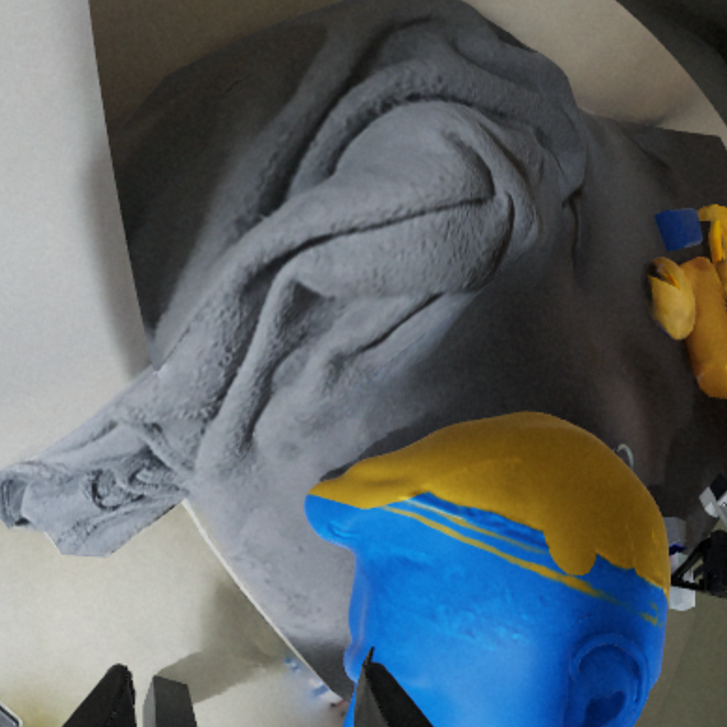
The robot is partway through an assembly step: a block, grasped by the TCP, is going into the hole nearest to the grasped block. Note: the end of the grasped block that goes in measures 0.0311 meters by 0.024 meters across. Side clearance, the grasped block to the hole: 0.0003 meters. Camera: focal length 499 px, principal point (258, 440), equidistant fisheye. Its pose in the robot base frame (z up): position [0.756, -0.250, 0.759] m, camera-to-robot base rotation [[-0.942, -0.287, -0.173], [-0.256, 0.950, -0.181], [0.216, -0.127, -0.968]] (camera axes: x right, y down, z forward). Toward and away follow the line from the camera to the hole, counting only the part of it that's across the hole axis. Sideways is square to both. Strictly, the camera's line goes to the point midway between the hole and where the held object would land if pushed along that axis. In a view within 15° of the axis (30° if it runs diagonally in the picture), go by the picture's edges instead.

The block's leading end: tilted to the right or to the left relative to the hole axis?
Right

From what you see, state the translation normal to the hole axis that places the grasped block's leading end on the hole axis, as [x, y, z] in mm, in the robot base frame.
[1.8, 2.1, -4.6]

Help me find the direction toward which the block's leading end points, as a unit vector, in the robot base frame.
[-0.12, -0.94, -0.32]

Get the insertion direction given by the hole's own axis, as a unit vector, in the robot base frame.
[0.00, -0.91, -0.42]

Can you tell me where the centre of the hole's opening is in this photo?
(672, 550)

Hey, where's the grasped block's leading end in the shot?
(678, 557)

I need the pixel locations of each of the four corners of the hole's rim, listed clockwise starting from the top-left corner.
(660, 552), (674, 544), (685, 548), (670, 555)

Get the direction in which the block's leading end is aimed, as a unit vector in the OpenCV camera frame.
[0.28, -0.82, 0.50]

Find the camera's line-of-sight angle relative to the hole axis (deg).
71 degrees

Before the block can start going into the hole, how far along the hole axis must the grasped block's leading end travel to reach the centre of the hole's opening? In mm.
Hard to tell at this size: probably 0 to 73 mm. A closer look would help.

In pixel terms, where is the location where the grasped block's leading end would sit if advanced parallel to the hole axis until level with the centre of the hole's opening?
(676, 549)
